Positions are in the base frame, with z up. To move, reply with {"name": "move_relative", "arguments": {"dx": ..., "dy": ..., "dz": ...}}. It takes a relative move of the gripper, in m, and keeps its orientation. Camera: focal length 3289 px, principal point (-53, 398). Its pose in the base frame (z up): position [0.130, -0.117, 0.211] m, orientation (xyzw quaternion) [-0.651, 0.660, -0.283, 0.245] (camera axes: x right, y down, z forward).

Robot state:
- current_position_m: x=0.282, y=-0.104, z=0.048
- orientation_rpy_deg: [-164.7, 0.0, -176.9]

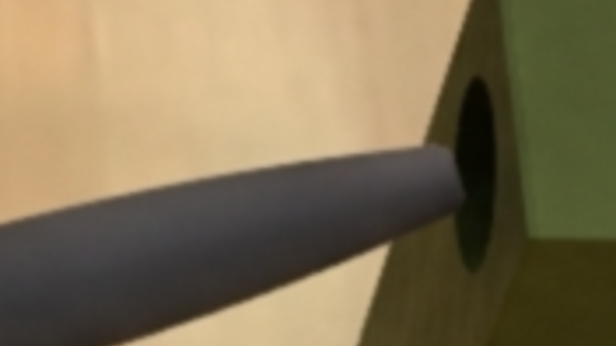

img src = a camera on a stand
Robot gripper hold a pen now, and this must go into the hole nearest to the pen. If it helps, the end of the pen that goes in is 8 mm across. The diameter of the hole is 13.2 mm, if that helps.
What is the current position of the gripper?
x=0.282, y=-0.104, z=0.048
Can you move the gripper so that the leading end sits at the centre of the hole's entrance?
{"name": "move_relative", "arguments": {"dx": 0.006, "dy": -0.003, "dz": -0.005}}
